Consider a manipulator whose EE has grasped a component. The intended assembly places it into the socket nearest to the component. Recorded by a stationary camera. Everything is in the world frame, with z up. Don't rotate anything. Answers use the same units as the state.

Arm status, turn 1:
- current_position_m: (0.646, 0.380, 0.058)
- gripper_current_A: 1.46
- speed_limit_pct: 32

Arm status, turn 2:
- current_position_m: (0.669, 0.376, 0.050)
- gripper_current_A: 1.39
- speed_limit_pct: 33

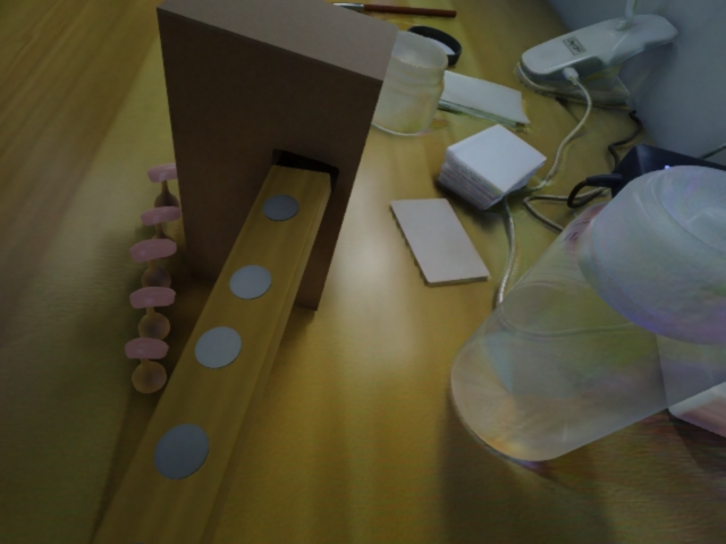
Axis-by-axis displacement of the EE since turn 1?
(0.023, -0.004, -0.008)

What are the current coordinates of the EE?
(0.669, 0.376, 0.050)
